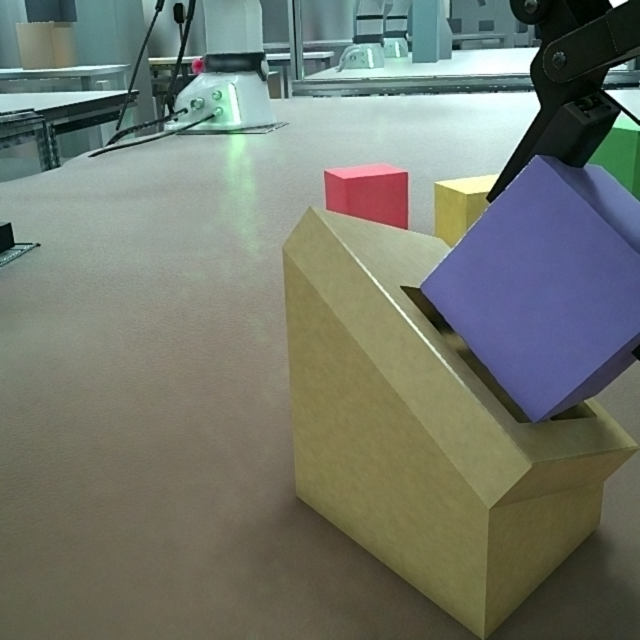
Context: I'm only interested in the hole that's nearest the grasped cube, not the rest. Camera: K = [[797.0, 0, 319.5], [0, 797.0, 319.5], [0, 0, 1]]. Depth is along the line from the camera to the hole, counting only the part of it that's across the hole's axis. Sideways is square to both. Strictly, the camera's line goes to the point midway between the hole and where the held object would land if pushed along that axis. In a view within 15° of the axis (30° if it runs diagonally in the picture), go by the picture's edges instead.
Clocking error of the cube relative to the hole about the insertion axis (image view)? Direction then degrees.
CCW 8.4 deg
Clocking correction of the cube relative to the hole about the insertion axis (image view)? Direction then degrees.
CW 8.4 deg
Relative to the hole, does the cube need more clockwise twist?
Yes.
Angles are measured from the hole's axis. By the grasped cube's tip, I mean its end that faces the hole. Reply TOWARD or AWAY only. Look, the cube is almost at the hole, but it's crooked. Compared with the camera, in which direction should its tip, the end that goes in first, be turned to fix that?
TOWARD
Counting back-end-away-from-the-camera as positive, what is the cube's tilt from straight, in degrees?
-5.1 degrees
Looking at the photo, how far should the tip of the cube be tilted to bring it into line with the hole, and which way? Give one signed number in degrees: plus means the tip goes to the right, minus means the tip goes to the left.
3.7°
